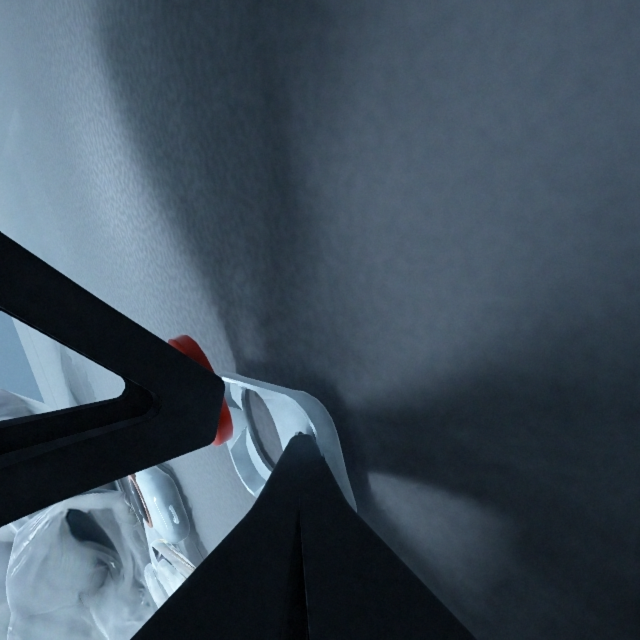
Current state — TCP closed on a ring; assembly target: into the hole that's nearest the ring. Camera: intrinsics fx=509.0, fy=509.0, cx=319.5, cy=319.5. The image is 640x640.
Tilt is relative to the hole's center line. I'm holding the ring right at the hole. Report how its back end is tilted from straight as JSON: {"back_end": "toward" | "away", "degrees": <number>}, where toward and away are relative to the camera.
{"back_end": "away", "degrees": 2}
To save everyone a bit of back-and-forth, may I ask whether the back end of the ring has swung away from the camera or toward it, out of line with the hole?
Away
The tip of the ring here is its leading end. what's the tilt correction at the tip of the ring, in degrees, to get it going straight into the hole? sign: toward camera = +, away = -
-2°
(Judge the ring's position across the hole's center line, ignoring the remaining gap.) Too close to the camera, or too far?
Too far.
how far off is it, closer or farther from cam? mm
farther, 4 mm
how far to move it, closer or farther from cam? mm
closer, 4 mm
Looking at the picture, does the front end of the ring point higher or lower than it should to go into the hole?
higher
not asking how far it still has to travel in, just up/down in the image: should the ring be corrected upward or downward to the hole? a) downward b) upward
a
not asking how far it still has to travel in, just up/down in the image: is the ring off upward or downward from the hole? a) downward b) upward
b
